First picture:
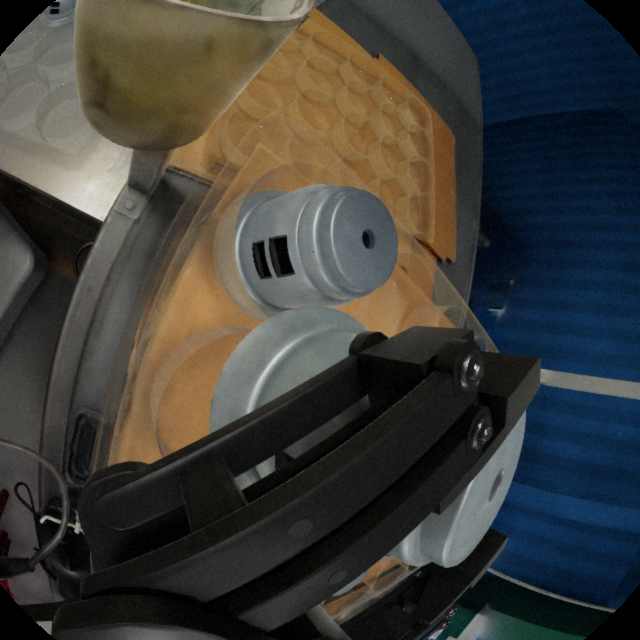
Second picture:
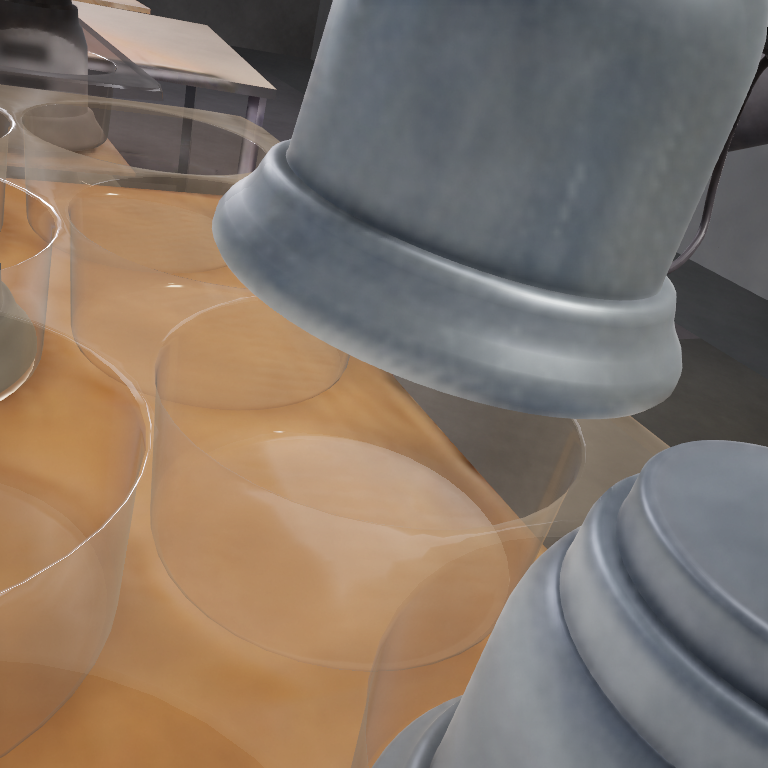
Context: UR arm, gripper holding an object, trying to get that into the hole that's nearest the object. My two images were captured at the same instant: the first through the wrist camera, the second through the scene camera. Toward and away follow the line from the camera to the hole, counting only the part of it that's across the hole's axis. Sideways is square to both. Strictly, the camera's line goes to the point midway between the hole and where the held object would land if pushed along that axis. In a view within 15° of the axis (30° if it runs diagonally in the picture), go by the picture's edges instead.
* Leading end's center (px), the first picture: (311, 411)
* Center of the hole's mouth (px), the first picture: (251, 424)
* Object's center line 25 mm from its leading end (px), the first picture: (350, 429)
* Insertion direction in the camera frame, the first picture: [-0.64, -0.09, 0.76]
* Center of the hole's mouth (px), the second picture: (375, 388)
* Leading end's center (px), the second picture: (446, 288)
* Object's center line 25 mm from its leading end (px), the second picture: (493, 164)
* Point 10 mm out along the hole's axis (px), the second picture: (384, 351)
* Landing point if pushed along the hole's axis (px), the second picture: (404, 440)
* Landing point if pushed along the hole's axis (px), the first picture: (270, 389)
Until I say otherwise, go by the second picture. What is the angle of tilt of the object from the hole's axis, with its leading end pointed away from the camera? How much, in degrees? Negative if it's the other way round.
-1
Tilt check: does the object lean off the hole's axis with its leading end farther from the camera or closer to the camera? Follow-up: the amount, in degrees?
1° closer
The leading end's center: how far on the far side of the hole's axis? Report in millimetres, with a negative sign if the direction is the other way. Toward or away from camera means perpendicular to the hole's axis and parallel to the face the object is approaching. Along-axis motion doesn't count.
-19.9
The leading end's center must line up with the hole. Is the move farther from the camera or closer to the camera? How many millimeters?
19.9 mm farther
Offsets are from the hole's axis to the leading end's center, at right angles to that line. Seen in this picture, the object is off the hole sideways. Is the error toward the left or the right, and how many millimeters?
Toward the right, 9.4 mm
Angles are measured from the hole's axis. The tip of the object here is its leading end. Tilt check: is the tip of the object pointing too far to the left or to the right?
left
